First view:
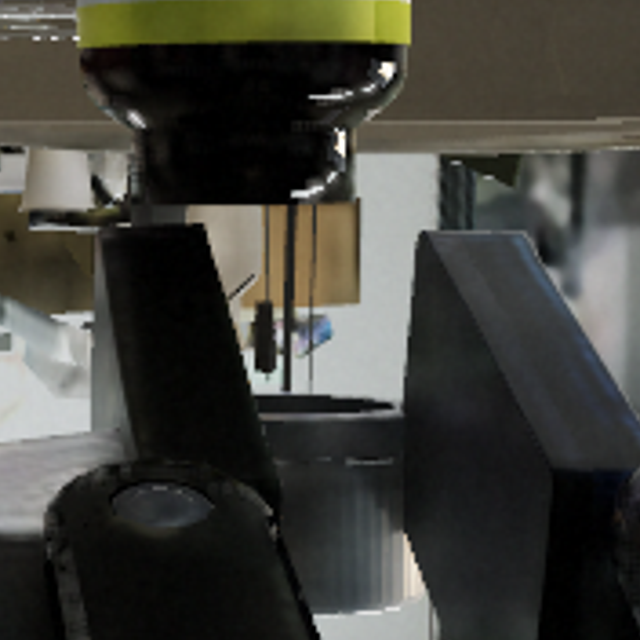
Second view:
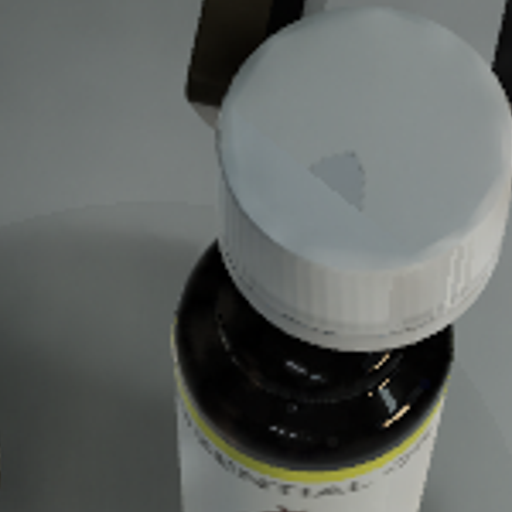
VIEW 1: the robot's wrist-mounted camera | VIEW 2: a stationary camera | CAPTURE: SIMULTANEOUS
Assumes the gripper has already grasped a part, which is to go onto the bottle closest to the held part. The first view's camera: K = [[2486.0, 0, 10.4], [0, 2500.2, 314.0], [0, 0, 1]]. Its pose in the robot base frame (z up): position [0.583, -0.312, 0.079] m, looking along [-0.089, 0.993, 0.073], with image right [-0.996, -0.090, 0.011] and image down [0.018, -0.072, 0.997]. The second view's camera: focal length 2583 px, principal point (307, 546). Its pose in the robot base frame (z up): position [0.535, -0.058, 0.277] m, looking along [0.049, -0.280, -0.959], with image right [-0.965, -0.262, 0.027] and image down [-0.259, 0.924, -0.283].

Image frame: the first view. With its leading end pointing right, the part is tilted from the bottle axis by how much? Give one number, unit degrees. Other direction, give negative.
1
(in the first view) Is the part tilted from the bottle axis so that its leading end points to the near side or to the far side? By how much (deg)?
1° to the far side
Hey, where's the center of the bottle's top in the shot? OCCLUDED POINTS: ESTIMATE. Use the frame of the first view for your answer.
(243, 202)
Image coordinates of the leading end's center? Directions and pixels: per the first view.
(282, 404)
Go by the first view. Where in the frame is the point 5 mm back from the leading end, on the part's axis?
(281, 473)
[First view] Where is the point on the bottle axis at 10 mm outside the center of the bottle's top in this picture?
(244, 341)
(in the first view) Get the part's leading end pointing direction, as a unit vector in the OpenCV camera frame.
[0.01, -1.00, -0.05]
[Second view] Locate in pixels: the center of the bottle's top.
(317, 289)
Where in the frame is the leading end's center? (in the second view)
(359, 219)
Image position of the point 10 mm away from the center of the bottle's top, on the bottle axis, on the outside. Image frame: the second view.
(321, 239)
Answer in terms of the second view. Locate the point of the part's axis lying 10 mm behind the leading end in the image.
(364, 159)
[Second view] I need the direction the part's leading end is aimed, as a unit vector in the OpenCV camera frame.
[-0.02, 0.31, 0.95]
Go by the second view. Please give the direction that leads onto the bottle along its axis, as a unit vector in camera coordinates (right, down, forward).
[-0.03, 0.28, 0.96]
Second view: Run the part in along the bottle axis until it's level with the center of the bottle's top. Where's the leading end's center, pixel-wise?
(351, 293)
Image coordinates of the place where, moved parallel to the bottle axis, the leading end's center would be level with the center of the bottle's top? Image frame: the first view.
(281, 201)
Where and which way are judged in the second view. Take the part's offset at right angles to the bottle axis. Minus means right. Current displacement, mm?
-2.7 mm
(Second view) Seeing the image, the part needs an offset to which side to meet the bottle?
The left
